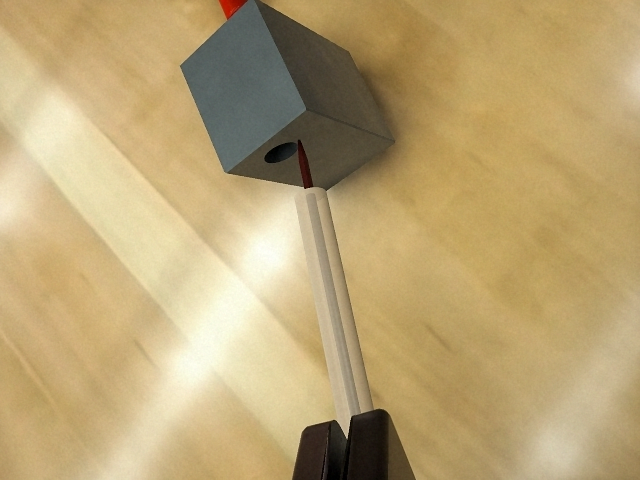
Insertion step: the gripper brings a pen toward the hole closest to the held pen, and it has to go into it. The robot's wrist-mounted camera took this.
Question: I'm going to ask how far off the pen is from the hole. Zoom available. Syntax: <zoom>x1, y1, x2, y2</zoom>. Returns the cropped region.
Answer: <zoom>220, 90, 400, 270</zoom>
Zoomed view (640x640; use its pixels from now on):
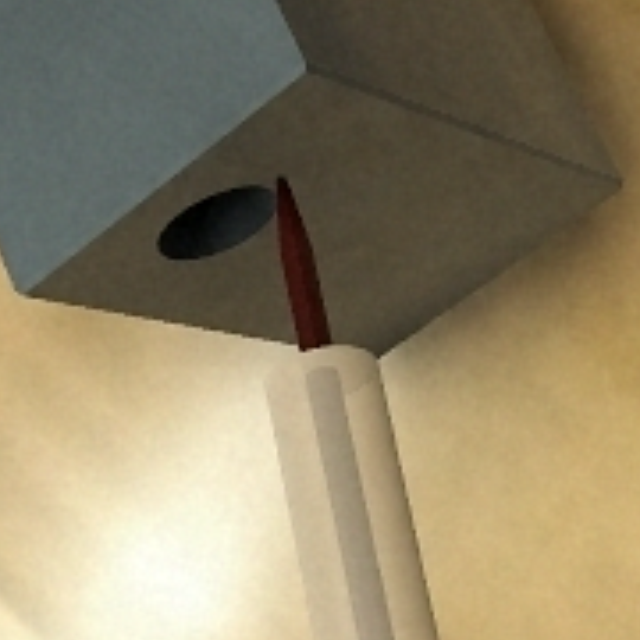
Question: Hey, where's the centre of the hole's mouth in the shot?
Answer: (218, 223)
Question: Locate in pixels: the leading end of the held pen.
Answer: (281, 179)
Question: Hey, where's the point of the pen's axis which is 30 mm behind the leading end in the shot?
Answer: (359, 560)
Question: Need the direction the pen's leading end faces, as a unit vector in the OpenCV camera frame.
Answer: [-0.19, -0.90, 0.39]
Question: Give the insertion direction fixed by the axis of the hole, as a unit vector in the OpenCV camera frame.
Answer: [-0.40, -0.87, 0.28]
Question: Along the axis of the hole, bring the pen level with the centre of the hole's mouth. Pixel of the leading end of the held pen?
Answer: (274, 164)
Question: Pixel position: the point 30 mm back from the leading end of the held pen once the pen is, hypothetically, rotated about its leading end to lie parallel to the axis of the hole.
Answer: (453, 546)
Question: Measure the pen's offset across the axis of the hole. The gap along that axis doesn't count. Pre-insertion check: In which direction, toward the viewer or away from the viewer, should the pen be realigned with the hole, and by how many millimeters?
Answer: Away from the viewer, 5.1 mm
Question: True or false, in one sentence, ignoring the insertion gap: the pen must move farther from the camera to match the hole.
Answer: True, it must move farther from the camera.
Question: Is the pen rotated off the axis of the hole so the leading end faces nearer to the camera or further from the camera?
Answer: further
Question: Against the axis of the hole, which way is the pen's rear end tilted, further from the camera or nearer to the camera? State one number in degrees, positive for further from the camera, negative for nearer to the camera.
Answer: -7
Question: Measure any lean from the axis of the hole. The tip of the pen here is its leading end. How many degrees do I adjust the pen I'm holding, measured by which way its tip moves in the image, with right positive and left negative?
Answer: -12°
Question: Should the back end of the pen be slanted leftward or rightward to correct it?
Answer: It should be slanted rightward.
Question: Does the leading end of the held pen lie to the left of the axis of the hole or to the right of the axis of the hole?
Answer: right
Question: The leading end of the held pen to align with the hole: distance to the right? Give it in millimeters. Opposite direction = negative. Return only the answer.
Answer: -5.5
